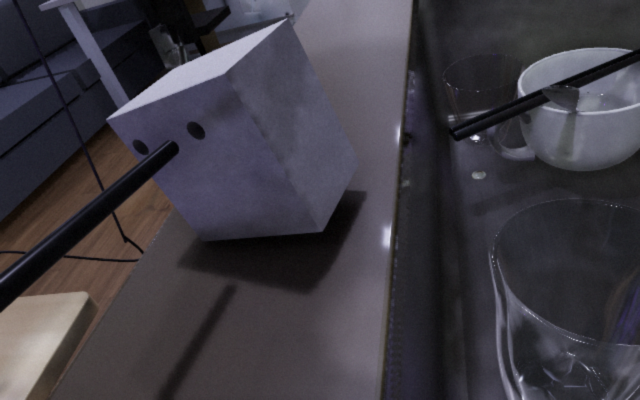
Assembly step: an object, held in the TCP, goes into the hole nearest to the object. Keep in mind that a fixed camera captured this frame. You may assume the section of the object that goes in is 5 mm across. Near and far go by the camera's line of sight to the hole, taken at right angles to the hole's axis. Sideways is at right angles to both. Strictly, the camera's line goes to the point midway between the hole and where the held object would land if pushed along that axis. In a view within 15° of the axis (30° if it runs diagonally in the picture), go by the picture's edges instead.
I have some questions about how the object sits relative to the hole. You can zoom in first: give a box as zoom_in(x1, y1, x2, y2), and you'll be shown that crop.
zoom_in(120, 110, 240, 230)
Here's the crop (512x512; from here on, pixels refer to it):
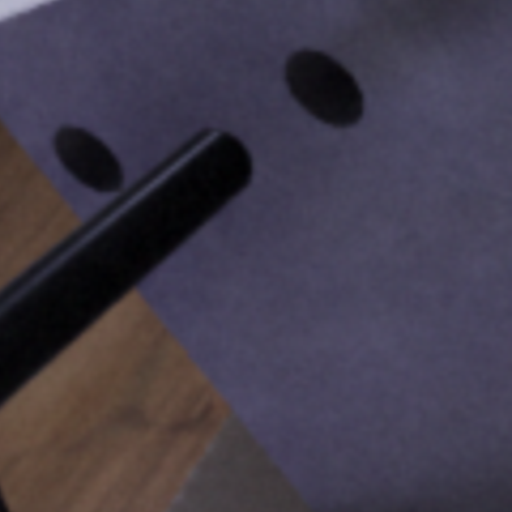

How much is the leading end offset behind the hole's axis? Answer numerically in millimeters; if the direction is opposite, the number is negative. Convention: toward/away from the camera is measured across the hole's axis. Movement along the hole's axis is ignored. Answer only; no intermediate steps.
5.8

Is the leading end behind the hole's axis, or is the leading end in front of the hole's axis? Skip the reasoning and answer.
Behind

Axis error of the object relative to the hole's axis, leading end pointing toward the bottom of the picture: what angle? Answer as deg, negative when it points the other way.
2.2

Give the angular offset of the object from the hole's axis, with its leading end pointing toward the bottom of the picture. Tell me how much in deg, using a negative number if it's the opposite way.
2.2

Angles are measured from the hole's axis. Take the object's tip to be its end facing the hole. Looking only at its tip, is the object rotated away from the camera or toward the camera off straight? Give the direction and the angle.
Away from the camera, 3.7°

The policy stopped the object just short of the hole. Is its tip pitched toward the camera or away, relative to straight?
Its tip is pitched away from the camera.
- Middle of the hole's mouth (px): (323, 88)
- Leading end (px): (229, 152)
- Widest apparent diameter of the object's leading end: 74 px
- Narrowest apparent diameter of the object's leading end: 45 px
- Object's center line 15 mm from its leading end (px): (76, 282)
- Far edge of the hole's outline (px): (303, 108)
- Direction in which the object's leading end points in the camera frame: [0.36, -0.60, 0.72]
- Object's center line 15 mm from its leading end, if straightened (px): (77, 295)
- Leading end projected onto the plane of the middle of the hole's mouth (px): (271, 113)
